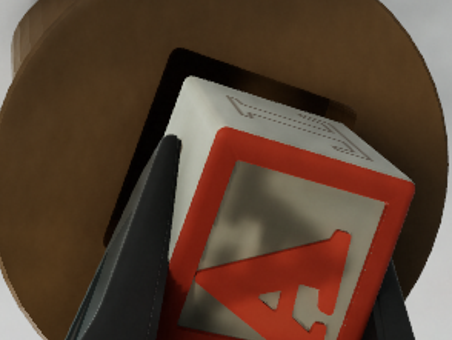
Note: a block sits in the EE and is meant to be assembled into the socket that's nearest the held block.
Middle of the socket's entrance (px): (235, 175)
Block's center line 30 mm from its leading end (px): (286, 261)
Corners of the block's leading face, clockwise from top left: (185, 72), (345, 122), (287, 284), (121, 247)
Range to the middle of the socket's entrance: 13.6 cm
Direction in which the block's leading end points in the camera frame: [-0.29, -0.10, 0.95]
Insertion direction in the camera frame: [-0.24, 0.01, 0.97]
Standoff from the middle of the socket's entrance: 5 mm
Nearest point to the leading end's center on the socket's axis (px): (239, 182)

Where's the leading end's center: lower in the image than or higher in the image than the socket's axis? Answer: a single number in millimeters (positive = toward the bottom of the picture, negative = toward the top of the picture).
0

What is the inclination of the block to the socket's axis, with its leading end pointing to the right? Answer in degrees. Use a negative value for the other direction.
-3

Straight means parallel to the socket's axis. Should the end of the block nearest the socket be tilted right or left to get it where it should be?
right

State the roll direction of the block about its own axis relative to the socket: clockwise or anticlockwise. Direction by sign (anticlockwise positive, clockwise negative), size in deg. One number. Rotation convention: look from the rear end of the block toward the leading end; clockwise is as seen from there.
0

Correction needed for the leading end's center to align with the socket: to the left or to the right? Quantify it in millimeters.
0 mm

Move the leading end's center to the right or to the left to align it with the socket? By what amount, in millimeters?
0 mm

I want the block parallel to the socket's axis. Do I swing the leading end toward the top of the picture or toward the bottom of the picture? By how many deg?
Down, 6°

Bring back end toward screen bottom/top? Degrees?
Toward screen top, 6°
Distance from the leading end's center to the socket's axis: 0 mm
